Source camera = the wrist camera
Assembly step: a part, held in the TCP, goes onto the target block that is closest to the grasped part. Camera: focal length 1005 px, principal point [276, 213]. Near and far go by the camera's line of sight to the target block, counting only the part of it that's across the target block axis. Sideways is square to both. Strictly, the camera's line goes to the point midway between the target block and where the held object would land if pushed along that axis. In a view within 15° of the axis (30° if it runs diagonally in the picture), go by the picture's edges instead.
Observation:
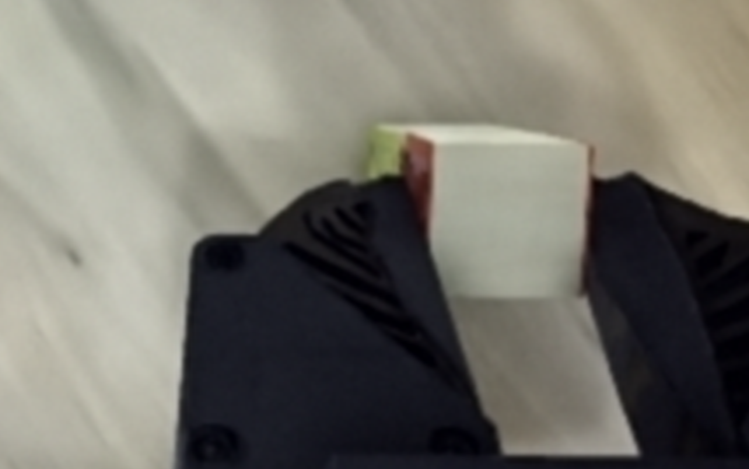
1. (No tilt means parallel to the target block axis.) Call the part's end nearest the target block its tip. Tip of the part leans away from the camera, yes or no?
Yes
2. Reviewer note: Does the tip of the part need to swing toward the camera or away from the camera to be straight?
The tip needs to swing 5° toward the camera.
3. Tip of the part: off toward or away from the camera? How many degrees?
Away, 5°
